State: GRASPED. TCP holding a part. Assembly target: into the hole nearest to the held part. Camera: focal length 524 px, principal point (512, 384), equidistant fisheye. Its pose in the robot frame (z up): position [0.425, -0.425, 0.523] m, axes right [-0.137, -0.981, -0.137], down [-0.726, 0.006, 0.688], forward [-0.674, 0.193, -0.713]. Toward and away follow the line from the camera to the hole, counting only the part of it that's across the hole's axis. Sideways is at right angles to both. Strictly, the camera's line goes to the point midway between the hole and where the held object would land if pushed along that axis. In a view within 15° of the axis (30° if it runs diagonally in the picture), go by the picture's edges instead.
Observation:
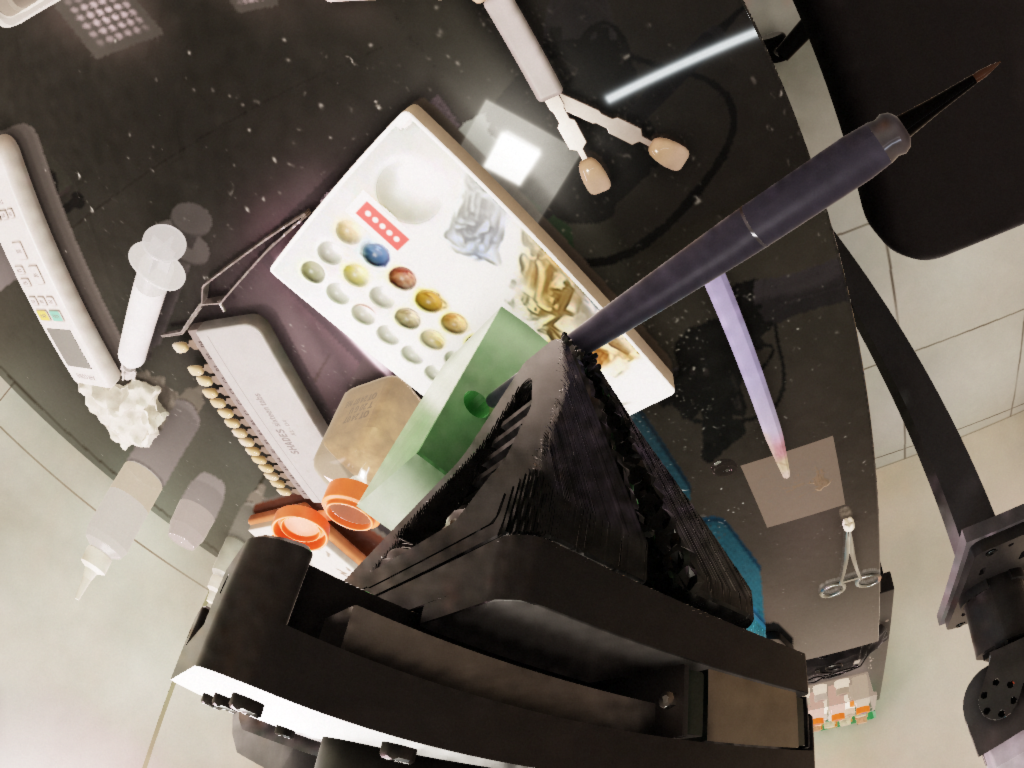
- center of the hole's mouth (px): (476, 404)
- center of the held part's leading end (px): (490, 402)
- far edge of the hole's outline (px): (484, 397)
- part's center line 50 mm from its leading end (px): (603, 327)
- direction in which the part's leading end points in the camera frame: [-0.58, 0.39, 0.72]

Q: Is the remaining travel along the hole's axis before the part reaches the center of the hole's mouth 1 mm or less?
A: yes
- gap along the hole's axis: 0.6 mm
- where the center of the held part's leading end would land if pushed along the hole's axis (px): (489, 403)
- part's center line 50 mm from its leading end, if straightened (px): (604, 306)
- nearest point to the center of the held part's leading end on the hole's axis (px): (477, 403)

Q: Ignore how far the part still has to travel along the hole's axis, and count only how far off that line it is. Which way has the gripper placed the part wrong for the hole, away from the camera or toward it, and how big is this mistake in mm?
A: Away from the camera, 4.6 mm.

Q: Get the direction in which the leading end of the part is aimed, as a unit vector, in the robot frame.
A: [-0.69, 0.71, -0.16]

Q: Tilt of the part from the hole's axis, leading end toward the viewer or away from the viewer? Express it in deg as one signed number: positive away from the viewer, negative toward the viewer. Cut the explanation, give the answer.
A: +8

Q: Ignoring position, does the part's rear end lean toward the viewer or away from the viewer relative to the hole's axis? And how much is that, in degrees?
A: toward, 8 degrees

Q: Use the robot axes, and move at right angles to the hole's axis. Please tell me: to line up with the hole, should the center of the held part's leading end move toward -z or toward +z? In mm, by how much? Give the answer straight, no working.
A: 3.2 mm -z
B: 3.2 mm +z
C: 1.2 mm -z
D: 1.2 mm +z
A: B

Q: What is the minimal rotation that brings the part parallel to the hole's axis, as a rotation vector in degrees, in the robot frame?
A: [7, 7, 0]
